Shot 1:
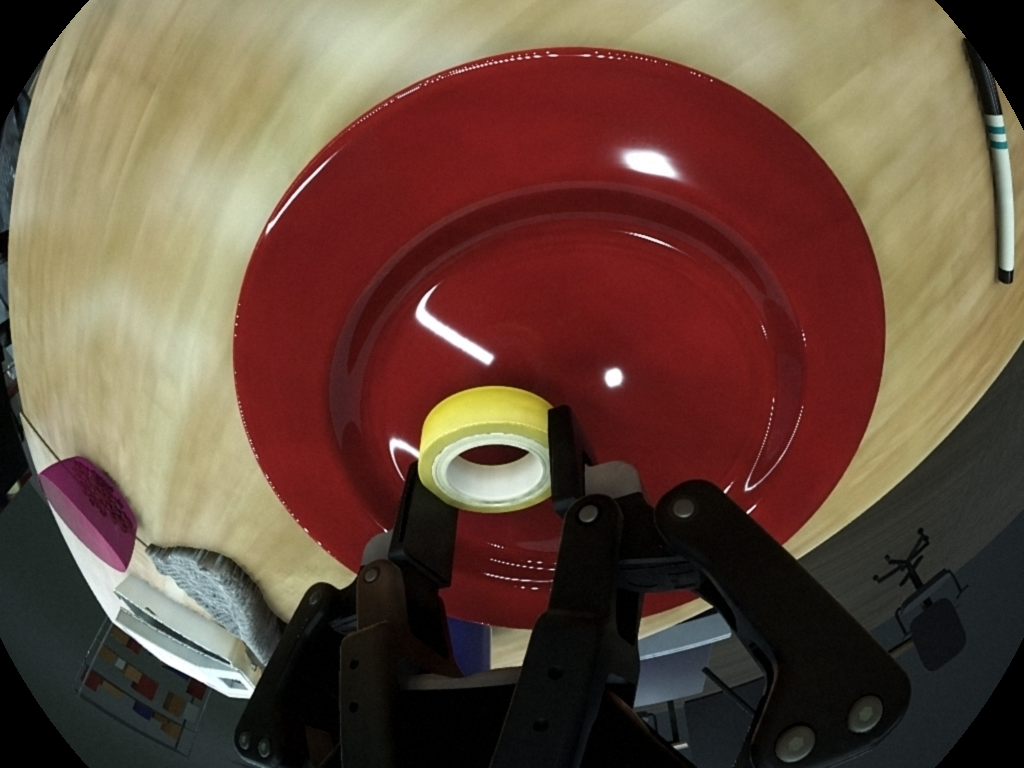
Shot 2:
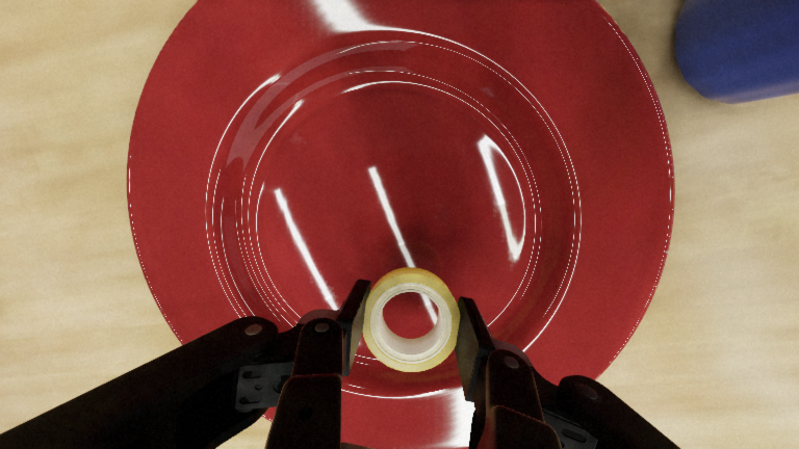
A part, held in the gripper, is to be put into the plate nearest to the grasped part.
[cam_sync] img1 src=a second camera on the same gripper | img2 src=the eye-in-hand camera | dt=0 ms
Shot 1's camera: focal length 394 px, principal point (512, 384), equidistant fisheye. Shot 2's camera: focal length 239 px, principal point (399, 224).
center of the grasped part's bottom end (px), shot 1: (493, 438)
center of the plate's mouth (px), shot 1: (580, 466)
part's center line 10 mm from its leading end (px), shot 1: (494, 463)
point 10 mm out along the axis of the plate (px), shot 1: (583, 486)
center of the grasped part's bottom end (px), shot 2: (410, 310)
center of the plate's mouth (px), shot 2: (383, 245)
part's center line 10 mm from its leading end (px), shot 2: (410, 319)
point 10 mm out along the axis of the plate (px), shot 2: (380, 252)
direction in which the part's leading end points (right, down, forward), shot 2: [0.03, -0.02, 1.00]
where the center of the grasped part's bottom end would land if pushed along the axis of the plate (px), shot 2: (410, 304)
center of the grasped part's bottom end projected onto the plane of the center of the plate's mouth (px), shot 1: (494, 426)

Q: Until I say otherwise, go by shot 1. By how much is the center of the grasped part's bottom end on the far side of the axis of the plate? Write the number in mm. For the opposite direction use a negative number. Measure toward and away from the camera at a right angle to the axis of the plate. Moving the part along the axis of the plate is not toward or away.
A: -20.1

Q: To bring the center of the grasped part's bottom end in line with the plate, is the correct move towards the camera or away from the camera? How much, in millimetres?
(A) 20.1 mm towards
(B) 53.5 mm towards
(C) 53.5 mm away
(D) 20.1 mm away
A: D

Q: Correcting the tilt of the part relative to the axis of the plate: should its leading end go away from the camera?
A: yes

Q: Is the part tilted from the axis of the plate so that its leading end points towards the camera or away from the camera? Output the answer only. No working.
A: towards

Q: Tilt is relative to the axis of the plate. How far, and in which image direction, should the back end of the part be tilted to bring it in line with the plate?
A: 4.5° to the left

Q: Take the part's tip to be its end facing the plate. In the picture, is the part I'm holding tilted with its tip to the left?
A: Yes

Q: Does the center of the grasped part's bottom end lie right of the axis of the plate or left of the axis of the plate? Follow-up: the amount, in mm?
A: left, 29.2 mm

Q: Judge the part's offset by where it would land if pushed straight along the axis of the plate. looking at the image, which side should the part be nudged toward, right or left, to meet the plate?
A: right

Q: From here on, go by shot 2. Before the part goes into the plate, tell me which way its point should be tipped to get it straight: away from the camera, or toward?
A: Toward

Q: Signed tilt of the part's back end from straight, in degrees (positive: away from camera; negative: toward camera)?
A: -11.4°
